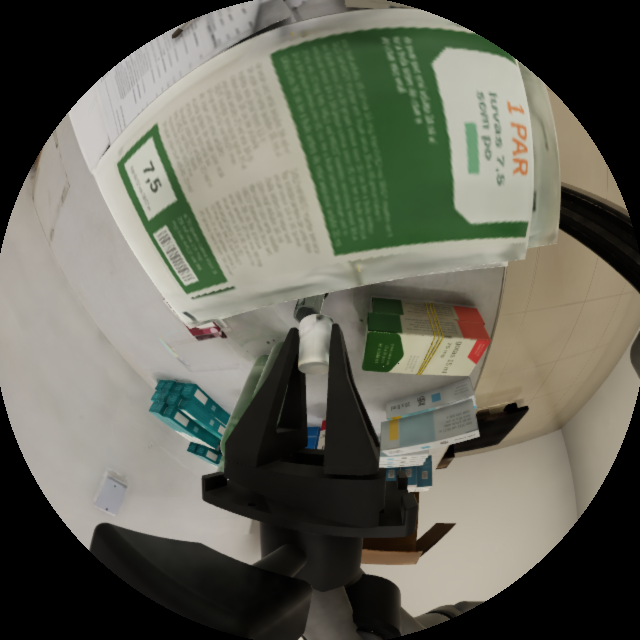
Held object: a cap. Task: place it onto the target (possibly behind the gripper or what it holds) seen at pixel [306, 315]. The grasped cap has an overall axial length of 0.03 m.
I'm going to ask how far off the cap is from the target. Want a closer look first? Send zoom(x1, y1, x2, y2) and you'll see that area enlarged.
zoom(270, 280, 380, 390)
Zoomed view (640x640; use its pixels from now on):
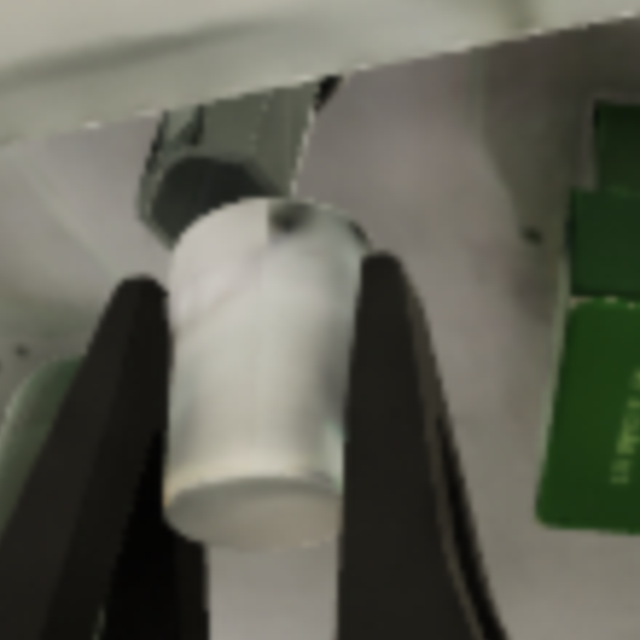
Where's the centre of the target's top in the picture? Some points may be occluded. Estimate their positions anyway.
(209, 209)
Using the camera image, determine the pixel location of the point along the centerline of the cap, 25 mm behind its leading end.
(258, 472)
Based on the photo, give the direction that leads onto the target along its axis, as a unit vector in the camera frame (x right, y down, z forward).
[0.17, -0.64, 0.75]
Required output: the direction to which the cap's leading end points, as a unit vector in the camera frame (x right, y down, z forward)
[0.05, -0.80, 0.60]
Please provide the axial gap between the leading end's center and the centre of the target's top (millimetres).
6.0 mm
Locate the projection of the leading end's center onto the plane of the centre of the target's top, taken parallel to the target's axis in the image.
(282, 220)
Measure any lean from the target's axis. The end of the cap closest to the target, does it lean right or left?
It leans left.
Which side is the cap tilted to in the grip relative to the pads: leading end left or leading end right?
Left
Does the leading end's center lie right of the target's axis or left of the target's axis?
Right
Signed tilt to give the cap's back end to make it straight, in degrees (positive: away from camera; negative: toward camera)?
-10.8°
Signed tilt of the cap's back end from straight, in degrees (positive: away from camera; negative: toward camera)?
+10.8°
